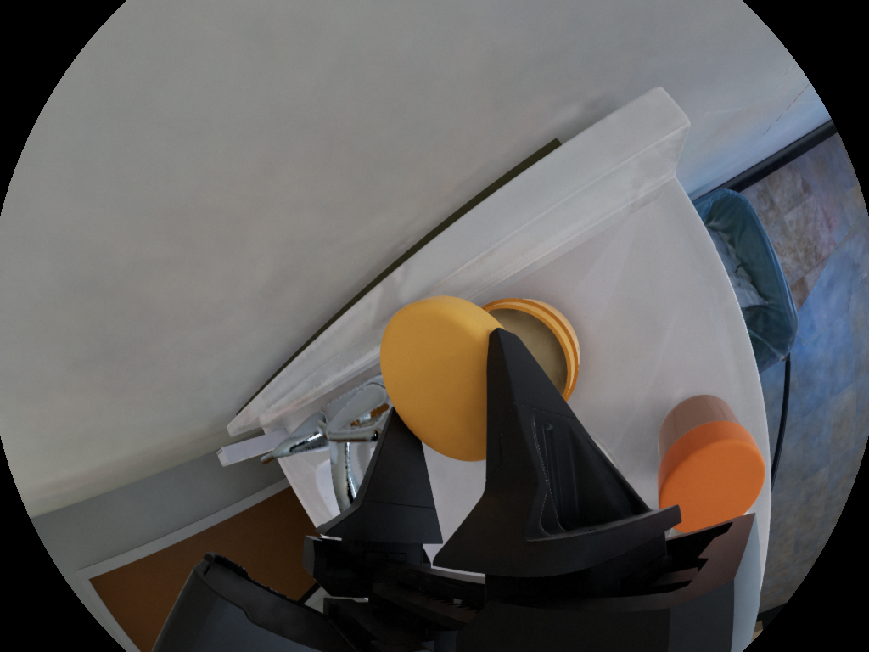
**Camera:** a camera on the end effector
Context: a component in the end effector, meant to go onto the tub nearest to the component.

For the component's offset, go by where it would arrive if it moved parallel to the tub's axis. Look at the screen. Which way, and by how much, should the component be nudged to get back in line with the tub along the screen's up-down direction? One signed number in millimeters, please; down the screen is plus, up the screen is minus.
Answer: +4.2 mm
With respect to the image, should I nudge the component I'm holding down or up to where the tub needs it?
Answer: down
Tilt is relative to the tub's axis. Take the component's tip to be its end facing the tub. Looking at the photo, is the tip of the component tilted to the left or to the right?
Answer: To the right.
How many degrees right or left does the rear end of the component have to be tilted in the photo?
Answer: 7° right.
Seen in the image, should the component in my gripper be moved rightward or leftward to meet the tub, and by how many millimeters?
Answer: Rightward, 12.0 mm
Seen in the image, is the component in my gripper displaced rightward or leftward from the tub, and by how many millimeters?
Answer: Leftward, 12.0 mm
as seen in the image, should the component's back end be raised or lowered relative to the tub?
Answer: it should be raised.
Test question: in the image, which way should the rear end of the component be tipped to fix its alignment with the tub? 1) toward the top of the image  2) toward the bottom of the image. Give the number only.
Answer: 1
